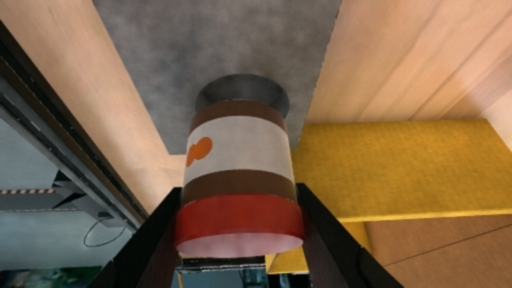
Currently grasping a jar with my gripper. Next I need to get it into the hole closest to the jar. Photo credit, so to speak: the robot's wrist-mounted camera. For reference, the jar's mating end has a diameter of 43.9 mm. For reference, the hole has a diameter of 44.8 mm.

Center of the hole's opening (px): (242, 110)
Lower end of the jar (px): (238, 128)
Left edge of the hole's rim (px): (195, 111)
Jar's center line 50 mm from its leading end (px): (240, 241)
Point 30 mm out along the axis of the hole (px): (244, 165)
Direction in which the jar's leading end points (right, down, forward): [-0.05, -0.85, 0.53]
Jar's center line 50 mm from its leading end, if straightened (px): (241, 241)
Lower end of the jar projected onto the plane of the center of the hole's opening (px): (238, 113)
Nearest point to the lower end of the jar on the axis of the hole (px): (243, 125)
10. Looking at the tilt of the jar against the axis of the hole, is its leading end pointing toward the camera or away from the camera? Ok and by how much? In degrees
Toward, 1.3°
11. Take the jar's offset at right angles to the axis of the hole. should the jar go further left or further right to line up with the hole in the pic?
further right
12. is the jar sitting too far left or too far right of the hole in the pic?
too far left
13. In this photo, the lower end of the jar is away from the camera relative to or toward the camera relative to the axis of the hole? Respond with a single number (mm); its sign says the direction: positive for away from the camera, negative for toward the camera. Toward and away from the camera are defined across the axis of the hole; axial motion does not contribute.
2
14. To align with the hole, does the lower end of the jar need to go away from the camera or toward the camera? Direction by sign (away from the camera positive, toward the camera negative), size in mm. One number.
-2
